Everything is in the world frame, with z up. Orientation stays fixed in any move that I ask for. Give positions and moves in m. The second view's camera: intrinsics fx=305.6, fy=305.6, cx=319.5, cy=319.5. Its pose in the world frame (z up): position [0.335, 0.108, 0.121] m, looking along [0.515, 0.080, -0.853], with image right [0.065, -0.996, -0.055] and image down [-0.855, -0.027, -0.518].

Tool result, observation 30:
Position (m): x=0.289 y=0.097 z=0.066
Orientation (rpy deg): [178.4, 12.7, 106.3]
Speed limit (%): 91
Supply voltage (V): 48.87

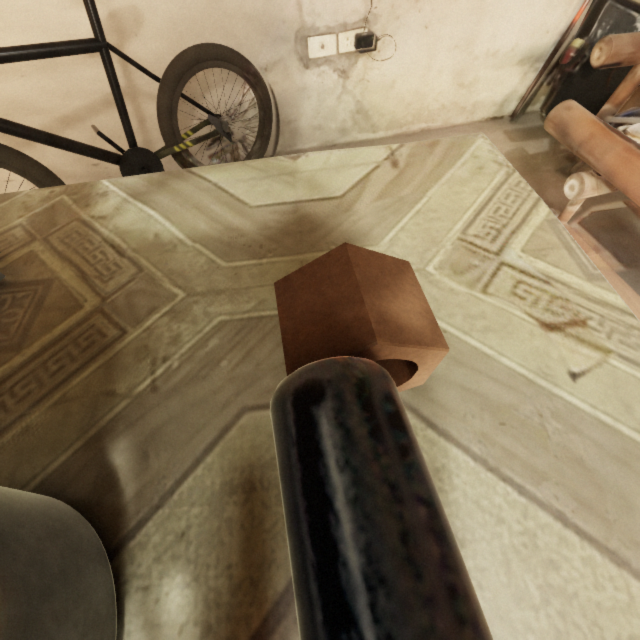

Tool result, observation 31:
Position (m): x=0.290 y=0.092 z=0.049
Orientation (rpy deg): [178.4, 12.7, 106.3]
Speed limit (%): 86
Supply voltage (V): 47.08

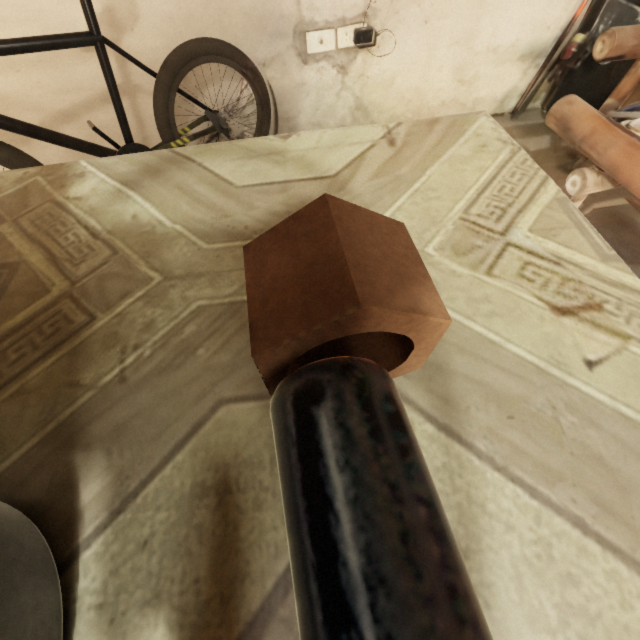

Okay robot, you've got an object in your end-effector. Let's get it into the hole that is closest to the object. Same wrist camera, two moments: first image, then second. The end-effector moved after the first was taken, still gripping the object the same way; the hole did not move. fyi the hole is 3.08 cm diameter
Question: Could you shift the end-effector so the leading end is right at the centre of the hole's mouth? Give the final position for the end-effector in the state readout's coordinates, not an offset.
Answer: x=0.293 y=0.086 z=0.049
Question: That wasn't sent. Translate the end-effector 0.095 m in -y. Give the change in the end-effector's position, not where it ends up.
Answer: x=0.000 y=-0.095 z=0.000
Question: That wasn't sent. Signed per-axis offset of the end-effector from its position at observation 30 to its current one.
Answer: x=0.001 y=-0.005 z=-0.017
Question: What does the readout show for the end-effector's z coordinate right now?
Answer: 0.049
